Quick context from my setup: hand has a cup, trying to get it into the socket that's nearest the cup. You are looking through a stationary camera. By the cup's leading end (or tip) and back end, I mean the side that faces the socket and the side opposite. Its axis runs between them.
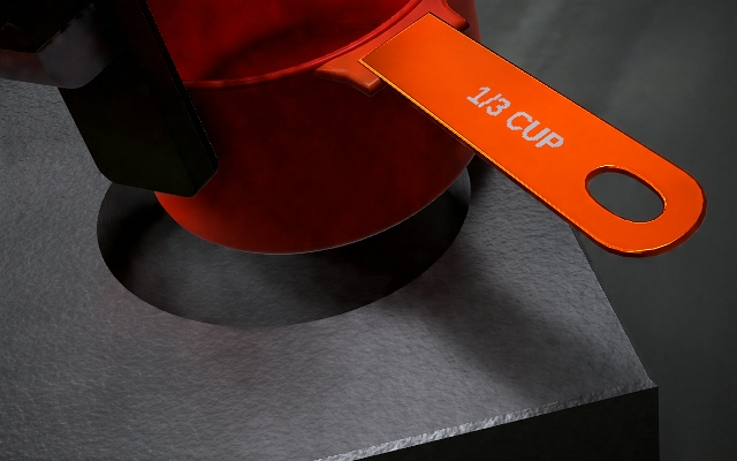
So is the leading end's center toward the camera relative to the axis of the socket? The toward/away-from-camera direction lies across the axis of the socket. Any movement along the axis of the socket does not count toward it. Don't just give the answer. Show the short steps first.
Leading end at (321, 137), socket at (283, 202)
Gap along the axis ≈ 4.2 mm
Pushed straight in, it lands at (323, 156)
Its miss has a component of 38.9 px away from the camera
Scale that way ≈ 3.44 px/mm
Offset = 38.9 / 3.44 = 11.3 mm
Answer: No

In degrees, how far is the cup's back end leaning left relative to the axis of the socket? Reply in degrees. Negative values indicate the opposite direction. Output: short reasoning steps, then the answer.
Leading end at (321, 137)
20 mm back along its center line: (292, 48)
If it were straight, that would be at (307, 40)
The difference has a component of 15.3 px left
At about 5.96 px/mm, that's 15.3 / 5.96 = 2.6 mm
Its back end leans asin(2.6 / 20) = 7° that way, so its leading end points right
Answer: 7

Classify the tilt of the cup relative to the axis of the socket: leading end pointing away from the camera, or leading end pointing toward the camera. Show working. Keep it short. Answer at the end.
Leading end at (321, 137)
20 mm back along its center line: (292, 48)
If it were straight, that would be at (307, 40)
The difference has a component of 4.3 px toward the camera
At about 3.24 px/mm, that's 4.3 / 3.24 = 1.3 mm
Its back end leans asin(1.3 / 20) = 4° that way, so its leading end points away from the camera
Answer: Away

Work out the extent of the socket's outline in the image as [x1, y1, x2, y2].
[97, 94, 470, 326]

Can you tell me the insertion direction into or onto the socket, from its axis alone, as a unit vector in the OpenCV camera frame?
[0.10, 0.78, 0.62]

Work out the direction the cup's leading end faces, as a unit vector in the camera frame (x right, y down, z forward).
[0.22, 0.71, 0.67]

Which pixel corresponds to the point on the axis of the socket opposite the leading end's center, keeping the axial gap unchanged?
(279, 182)

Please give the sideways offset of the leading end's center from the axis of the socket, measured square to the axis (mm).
14.0 mm
